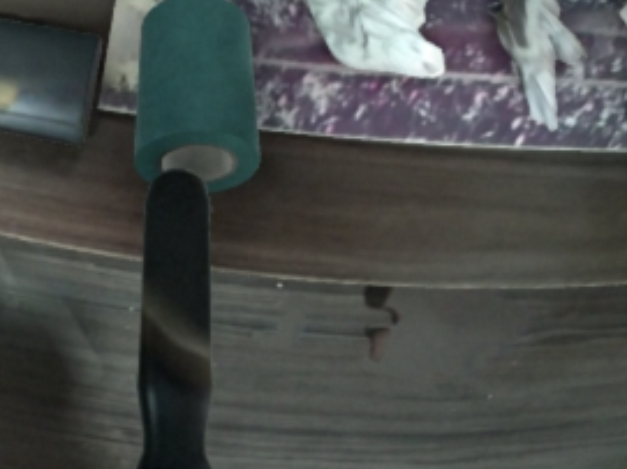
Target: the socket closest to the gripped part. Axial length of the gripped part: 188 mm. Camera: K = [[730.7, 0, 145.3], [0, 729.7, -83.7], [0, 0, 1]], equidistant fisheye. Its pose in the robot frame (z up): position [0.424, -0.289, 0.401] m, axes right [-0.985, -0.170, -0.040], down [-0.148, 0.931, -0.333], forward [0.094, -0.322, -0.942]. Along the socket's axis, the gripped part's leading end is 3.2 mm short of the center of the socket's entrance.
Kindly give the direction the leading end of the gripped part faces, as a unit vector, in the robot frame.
[0.13, -0.85, -0.51]
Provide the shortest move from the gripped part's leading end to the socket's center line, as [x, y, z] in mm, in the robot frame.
[-5.6, -0.7, -0.3]
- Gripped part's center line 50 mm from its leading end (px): [175, 338]
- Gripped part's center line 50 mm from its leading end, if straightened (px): [175, 337]
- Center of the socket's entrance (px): [197, 164]
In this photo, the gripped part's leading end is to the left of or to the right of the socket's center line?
Left
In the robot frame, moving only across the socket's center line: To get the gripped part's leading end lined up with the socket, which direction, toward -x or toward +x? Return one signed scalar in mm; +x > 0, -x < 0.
-5.6
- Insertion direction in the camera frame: [0.03, -0.64, 0.77]
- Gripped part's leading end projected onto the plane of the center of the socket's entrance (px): [177, 163]
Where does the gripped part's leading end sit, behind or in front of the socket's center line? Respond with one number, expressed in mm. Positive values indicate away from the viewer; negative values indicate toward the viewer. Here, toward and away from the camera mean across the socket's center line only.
-0.5
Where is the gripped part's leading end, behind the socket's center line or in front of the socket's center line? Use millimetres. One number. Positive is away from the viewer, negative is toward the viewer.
-0.5
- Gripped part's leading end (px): [177, 172]
